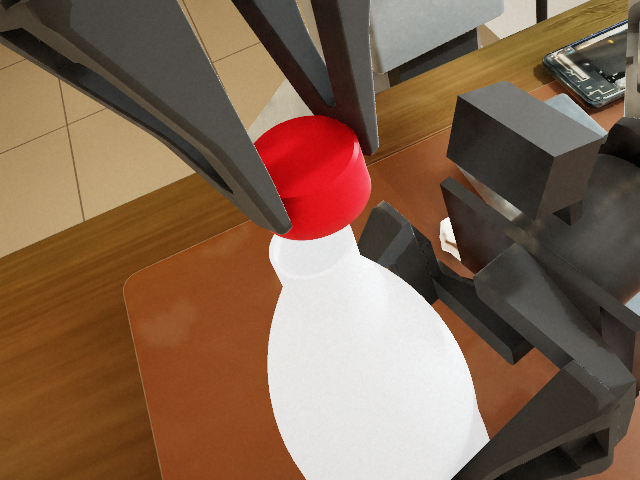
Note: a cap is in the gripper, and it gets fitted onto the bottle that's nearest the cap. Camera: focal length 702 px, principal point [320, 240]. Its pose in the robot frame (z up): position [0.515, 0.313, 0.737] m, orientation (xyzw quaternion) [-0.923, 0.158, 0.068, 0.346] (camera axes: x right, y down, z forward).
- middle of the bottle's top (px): [310, 243]
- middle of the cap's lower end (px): [314, 195]
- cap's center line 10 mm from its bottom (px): [304, 169]
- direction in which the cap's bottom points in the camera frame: [0.25, 0.62, 0.75]
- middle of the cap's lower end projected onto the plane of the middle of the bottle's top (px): [327, 233]
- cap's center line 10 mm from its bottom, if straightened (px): [304, 169]

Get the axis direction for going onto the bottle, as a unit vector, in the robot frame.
[0.00, 0.00, -1.00]

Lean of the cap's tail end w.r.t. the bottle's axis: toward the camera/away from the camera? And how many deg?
0 degrees

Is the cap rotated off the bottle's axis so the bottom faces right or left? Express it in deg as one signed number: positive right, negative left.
1

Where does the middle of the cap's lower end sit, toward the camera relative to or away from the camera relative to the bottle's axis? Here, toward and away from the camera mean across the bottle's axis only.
away

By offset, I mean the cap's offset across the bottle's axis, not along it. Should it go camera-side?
Yes.

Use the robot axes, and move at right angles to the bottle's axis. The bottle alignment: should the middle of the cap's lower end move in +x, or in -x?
-x

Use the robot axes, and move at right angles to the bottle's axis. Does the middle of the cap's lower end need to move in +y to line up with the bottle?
no

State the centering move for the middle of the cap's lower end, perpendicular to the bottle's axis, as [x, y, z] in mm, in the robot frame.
[-5.6, -1.4, 0.0]
